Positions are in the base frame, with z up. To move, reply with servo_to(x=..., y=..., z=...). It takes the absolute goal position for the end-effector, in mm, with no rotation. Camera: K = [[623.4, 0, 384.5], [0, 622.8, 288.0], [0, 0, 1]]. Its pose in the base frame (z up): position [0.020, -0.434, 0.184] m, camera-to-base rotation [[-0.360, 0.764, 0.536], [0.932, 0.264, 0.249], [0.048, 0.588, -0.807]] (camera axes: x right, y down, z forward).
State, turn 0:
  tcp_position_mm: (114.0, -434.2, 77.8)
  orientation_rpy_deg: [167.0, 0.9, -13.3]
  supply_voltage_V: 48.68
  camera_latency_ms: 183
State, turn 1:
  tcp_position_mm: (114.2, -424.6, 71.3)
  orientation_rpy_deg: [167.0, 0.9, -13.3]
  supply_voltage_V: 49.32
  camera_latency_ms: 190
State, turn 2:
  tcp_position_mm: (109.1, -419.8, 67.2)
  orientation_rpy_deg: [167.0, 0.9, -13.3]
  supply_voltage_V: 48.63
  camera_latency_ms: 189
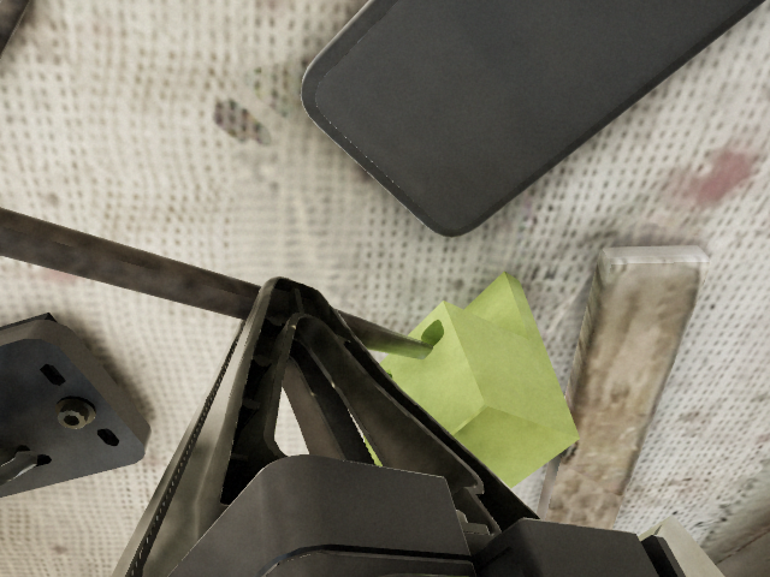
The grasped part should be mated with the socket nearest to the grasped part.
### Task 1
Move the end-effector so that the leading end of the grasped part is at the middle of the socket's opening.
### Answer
servo_to(x=107.7, y=-418.2, z=60.9)
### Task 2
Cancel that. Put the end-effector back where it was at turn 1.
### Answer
servo_to(x=114.2, y=-424.6, z=71.3)
